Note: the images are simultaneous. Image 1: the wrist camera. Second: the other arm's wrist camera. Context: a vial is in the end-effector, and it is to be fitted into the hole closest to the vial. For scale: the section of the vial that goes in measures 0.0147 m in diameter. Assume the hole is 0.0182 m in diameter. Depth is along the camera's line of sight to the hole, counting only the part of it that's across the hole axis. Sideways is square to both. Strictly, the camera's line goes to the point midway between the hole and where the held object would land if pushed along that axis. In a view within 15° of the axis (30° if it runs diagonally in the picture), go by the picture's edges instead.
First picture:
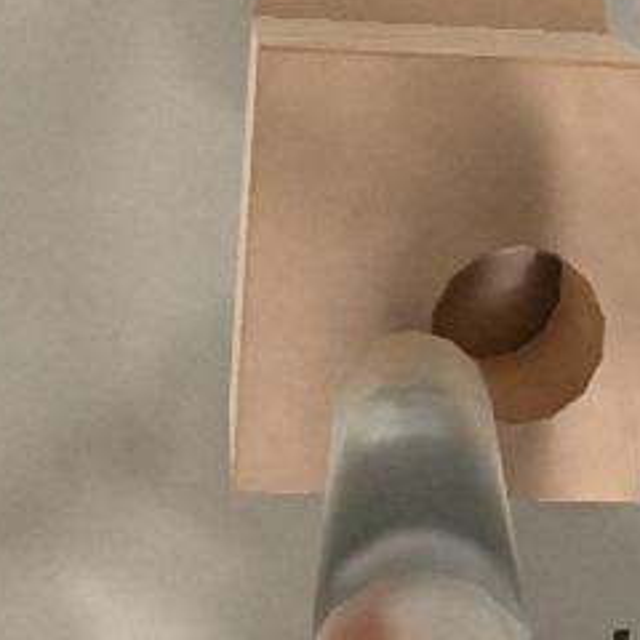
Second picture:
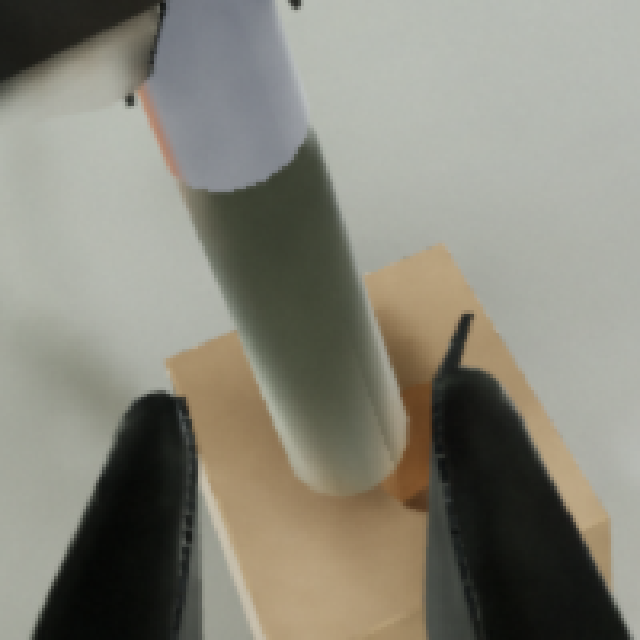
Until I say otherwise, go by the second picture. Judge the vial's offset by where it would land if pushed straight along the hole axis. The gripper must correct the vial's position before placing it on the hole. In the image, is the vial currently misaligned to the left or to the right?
To the left
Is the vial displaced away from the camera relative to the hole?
No
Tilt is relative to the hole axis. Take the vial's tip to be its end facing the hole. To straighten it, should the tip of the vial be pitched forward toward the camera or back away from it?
The tip should be pitched forward toward the camera.
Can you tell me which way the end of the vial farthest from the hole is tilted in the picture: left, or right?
Left
